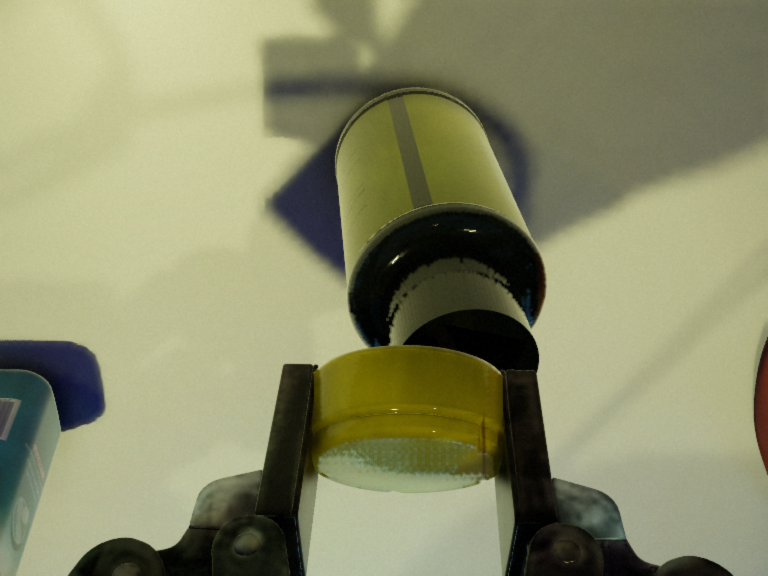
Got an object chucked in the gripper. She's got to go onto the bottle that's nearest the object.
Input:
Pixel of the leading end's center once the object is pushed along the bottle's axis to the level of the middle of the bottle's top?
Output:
[402, 354]

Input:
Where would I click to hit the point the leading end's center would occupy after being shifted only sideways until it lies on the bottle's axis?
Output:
[474, 400]

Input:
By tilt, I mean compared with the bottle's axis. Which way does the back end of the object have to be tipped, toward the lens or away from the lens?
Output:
Toward the lens

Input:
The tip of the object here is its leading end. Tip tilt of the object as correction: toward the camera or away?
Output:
As correction, the tip should be tilted 25° away from the camera.

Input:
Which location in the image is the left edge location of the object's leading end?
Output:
[313, 389]

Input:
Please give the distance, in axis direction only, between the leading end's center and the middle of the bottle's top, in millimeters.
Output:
10.4

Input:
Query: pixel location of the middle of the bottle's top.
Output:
[466, 368]

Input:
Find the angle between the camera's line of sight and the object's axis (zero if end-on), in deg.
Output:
67

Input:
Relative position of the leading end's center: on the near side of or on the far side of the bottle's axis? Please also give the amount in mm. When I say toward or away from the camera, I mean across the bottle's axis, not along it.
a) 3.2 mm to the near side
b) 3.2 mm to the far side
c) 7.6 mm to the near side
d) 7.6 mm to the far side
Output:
c

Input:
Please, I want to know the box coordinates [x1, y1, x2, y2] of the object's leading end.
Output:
[311, 345, 504, 420]

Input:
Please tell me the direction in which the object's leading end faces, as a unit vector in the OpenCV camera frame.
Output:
[0.02, -0.87, 0.49]
